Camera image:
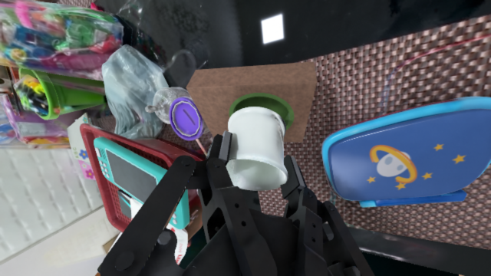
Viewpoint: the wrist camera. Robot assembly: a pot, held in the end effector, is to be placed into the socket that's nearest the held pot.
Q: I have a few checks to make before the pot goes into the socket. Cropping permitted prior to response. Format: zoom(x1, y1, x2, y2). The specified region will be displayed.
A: zoom(190, 60, 330, 200)
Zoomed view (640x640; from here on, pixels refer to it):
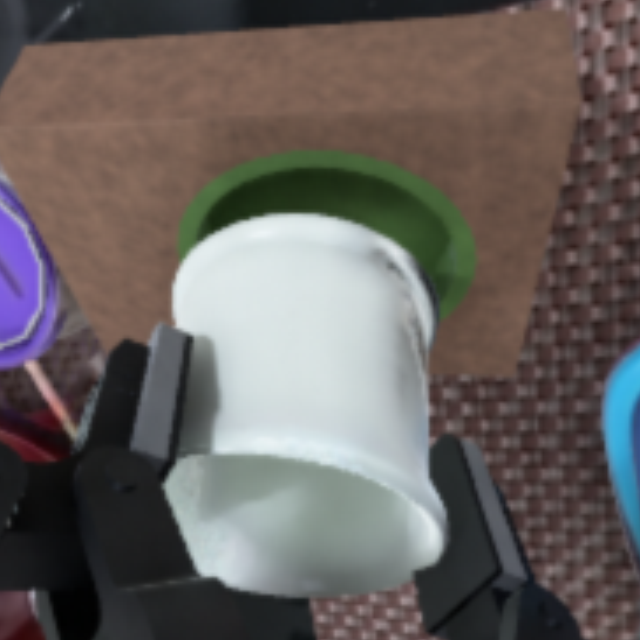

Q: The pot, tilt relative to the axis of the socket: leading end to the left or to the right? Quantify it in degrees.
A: 0°

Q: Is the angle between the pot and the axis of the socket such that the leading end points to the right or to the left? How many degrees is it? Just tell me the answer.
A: 0°

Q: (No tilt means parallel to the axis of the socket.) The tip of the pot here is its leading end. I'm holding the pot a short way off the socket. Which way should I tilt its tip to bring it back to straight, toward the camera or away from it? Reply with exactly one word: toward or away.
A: toward

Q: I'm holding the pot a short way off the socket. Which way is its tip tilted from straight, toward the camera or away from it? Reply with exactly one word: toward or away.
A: away

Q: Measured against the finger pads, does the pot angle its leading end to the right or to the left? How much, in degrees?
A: Right, 1°
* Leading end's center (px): (304, 309)
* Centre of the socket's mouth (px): (322, 267)
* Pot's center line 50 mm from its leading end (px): (280, 487)
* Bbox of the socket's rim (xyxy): [195, 167, 456, 341]
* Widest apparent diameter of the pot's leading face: 262 px
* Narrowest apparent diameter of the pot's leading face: 174 px
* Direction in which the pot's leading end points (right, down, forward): [0.14, -0.78, 0.61]
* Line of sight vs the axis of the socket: 48°
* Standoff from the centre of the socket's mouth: 15 mm
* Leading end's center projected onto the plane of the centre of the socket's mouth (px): (310, 264)
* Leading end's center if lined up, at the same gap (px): (317, 312)
